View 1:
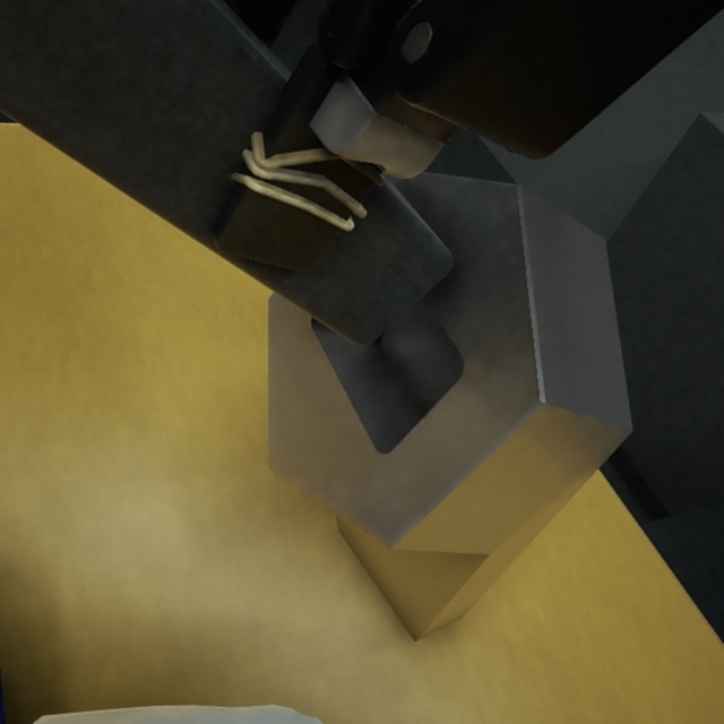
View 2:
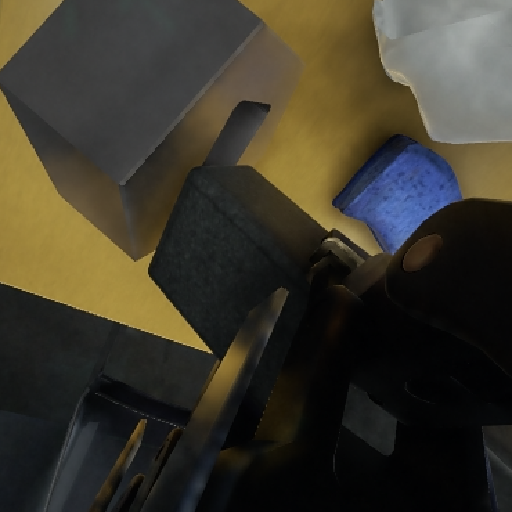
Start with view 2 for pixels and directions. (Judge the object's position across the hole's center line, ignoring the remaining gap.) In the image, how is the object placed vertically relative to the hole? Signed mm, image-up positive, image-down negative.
-22.8 mm
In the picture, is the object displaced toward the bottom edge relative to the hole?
Yes
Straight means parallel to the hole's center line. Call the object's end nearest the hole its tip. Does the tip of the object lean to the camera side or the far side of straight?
It leans to the far side, by 14.2°.
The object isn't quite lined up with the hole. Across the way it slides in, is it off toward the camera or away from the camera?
toward
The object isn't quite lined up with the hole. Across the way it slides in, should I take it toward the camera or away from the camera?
away
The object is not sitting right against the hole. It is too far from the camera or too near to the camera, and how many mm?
Too near to the camera, by 3.0 mm.
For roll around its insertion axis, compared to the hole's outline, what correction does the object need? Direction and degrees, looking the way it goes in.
Clockwise 2.3°
